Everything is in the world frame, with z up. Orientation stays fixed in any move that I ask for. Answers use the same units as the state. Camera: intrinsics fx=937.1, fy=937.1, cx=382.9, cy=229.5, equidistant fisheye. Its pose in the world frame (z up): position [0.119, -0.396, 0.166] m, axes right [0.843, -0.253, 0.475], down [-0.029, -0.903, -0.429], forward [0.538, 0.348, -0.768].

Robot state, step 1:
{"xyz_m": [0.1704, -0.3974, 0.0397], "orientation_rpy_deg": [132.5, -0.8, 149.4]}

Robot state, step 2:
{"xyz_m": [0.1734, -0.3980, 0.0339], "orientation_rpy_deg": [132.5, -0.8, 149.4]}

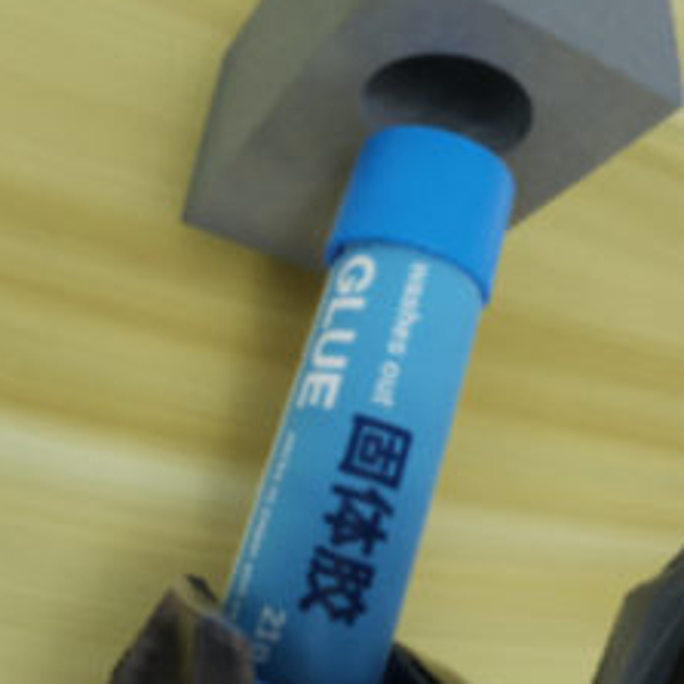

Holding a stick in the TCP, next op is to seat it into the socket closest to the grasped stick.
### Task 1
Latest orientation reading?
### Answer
[132.5, -0.8, 149.4]
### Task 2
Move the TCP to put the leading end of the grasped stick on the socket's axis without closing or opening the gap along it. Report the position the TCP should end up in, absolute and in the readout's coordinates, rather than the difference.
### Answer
[0.1701, -0.3966, 0.0417]
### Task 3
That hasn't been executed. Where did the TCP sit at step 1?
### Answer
[0.1704, -0.3974, 0.0397]
